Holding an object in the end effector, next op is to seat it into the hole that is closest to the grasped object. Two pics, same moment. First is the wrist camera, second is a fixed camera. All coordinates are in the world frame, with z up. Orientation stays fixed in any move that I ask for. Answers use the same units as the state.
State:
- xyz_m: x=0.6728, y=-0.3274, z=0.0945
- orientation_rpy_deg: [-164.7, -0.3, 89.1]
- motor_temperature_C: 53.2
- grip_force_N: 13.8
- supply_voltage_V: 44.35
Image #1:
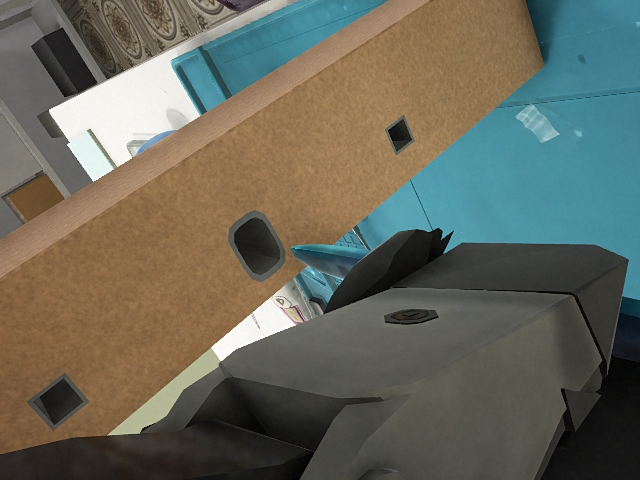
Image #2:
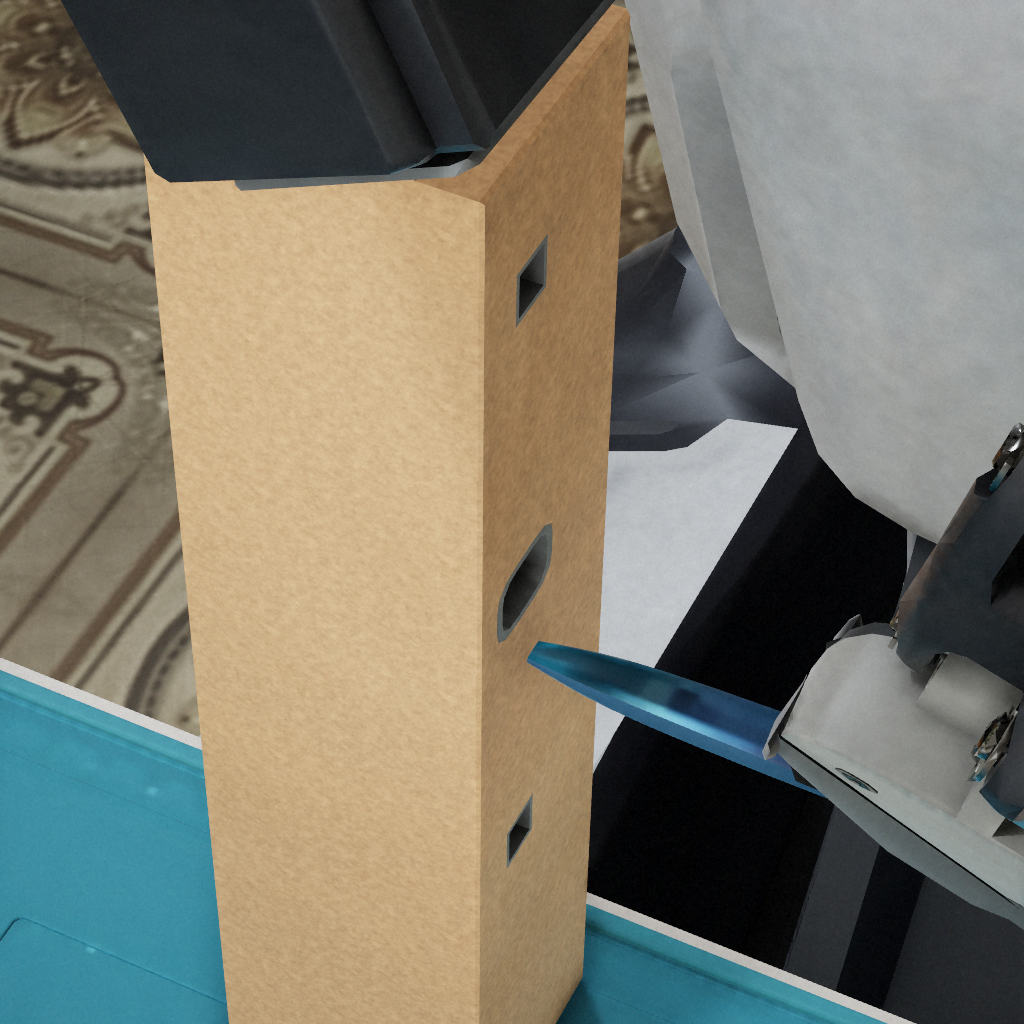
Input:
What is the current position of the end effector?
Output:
x=0.6728, y=-0.3274, z=0.0945
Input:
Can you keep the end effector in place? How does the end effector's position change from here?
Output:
x=0.0000, y=0.0000, z=0.0000
